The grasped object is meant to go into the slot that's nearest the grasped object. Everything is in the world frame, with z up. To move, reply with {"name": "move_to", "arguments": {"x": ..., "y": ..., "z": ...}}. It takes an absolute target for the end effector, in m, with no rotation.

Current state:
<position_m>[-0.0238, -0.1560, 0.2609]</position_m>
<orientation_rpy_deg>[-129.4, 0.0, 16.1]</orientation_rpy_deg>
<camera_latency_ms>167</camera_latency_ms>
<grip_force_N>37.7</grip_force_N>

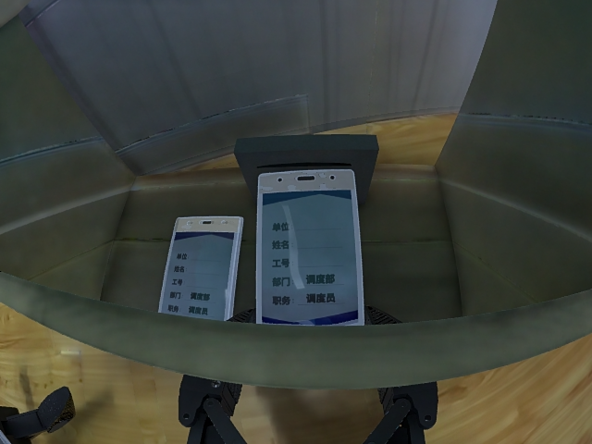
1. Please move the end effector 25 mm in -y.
{"name": "move_to", "arguments": {"x": -0.0238, "y": -0.1810, "z": 0.2609}}

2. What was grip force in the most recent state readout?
37.7 N
